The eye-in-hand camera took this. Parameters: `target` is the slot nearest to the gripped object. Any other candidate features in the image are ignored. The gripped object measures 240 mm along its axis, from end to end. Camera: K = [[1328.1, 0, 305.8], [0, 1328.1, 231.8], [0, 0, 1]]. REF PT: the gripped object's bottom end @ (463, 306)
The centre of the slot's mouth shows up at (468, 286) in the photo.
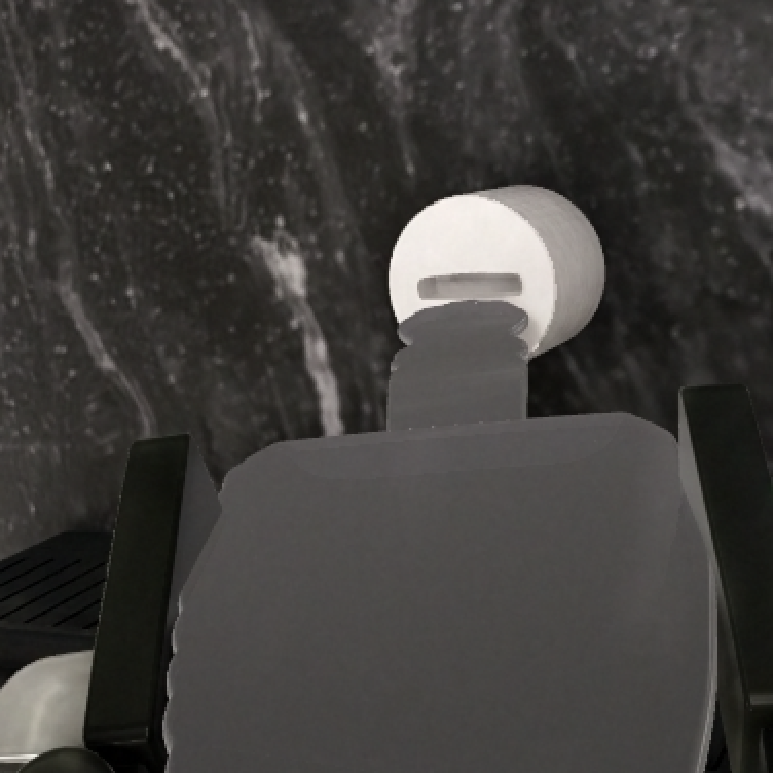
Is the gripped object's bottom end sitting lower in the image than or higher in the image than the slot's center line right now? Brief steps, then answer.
Leading end at (463, 306), slot at (468, 286)
Gap along the axis ≈ 2.1 mm
Pushed straight in, it lands at (467, 305)
Its miss has a component of 17.4 px toward the bottom of the picture
Scale that way ≈ 4.39 px/mm
Offset = 17.4 / 4.39 = 4.0 mm
So: lower

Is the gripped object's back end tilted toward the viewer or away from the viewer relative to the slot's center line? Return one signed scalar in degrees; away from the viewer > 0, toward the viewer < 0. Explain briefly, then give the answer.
Leading end at (463, 306)
50 mm back along its center line: (459, 352)
If it were straight, that would be at (358, 343)
The difference has a component of 82.8 px toward the viewer
At about 4.56 px/mm, that's 82.8 / 4.56 = 18.2 mm
Its back end leans asin(18.2 / 50) = 21° that way, so its leading end points away from the viewer
So: -21

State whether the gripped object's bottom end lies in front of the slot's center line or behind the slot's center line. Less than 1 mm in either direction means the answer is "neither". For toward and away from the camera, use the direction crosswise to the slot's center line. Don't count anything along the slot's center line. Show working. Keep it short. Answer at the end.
Leading end at (463, 306), slot at (468, 286)
Gap along the axis ≈ 2.1 mm
Pushed straight in, it lands at (467, 305)
Its miss has a component of 7.3 px away from the viewer
Scale that way ≈ 3.97 px/mm
Offset = 7.3 / 3.97 = 1.8 mm
So: behind

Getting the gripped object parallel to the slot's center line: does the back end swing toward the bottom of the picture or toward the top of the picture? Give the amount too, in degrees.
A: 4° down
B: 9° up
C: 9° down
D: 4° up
B

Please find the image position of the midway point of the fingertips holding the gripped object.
(435, 430)

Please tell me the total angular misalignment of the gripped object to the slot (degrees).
23°
